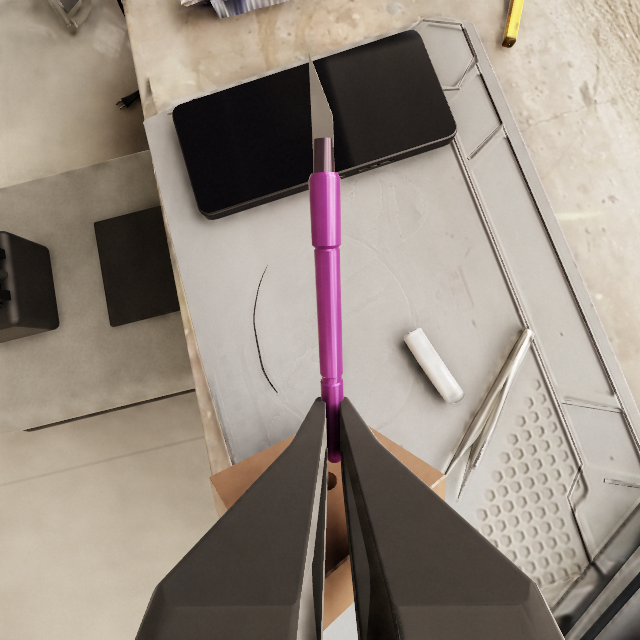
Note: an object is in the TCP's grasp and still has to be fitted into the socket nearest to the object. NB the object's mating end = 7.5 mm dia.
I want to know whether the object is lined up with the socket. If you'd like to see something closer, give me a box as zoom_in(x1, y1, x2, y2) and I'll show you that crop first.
zoom_in(290, 350, 440, 500)
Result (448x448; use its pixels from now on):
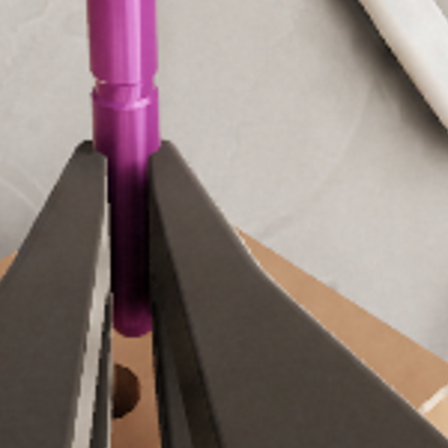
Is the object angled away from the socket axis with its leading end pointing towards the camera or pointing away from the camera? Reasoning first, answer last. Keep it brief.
Leading end at (133, 322)
30 mm back along its center line: (125, 103)
If it were straight, that would be at (119, 99)
The difference has a component of 4.1 px towards the camera
At about 4.38 px/mm, that's 4.1 / 4.38 = 0.9 mm
Its rear end leans asin(0.9 / 30) = 2° that way, so its leading end points away from the camera
Final answer: away
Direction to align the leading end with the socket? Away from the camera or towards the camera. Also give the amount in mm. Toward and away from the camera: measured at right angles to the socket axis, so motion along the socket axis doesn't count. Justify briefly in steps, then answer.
Leading end at (133, 322), socket at (103, 390)
Gap along the axis ≈ 12.6 mm
Pushed straight in, it lands at (138, 405)
Its miss has a component of 17.3 px towards the camera
Scale that way ≈ 6.18 px/mm
Offset = 17.3 / 6.18 = 2.8 mm
Final answer: away, 2.8 mm
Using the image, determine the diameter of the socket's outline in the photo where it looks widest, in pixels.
77 px
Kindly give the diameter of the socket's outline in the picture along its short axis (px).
59 px
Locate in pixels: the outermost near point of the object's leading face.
(135, 344)
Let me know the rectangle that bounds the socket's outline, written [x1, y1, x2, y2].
[64, 362, 141, 421]
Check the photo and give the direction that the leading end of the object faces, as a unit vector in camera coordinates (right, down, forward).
[0.04, 0.94, 0.33]
